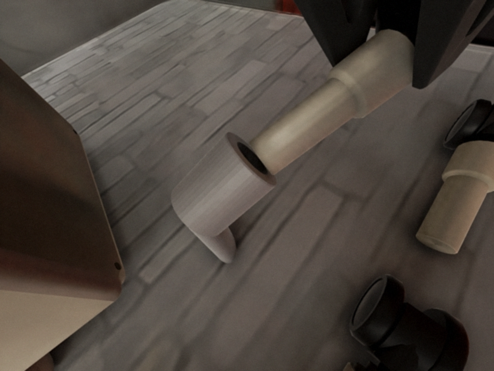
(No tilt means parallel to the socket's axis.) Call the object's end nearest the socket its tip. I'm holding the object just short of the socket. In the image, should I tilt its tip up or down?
Down
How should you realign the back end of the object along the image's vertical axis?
Tilt it up
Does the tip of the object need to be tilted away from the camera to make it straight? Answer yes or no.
yes
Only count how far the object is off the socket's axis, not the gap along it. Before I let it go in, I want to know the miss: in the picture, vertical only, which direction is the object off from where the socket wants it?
Down
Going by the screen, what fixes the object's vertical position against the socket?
Bring it higher
